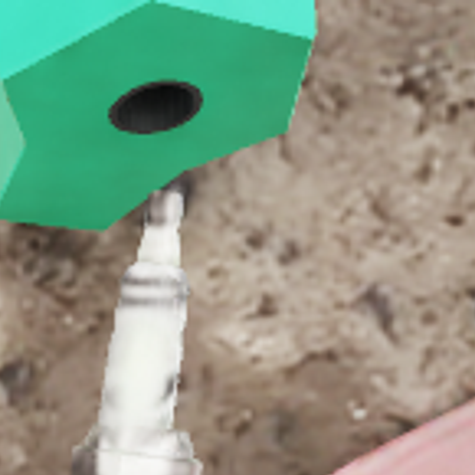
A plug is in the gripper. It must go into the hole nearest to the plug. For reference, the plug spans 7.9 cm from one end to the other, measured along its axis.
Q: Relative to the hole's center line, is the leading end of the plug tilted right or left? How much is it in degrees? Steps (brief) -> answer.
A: Leading end at (165, 196)
30 mm back along its center line: (139, 397)
If it were straight, that would be at (175, 395)
The difference has a component of 37.2 px left
At about 6.43 px/mm, that's 37.2 / 6.43 = 5.8 mm
Its rear end leans asin(5.8 / 30) = 11° that way, so its leading end points right
Answer: Right, 11°
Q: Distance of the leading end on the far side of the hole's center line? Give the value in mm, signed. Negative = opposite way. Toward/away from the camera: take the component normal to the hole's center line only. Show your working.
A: Leading end at (165, 196), hole at (155, 108)
Gap along the axis ≈ 17.9 mm
Pushed straight in, it lands at (158, 75)
Its miss has a component of 32.7 px closer to the camera
Scale that way ≈ 3.57 px/mm
Offset = 32.7 / 3.57 = 9.2 mm
Answer: -9.2
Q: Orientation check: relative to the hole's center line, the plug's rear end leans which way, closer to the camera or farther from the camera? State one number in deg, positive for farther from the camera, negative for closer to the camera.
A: +6
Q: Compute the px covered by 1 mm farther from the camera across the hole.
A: 3.3
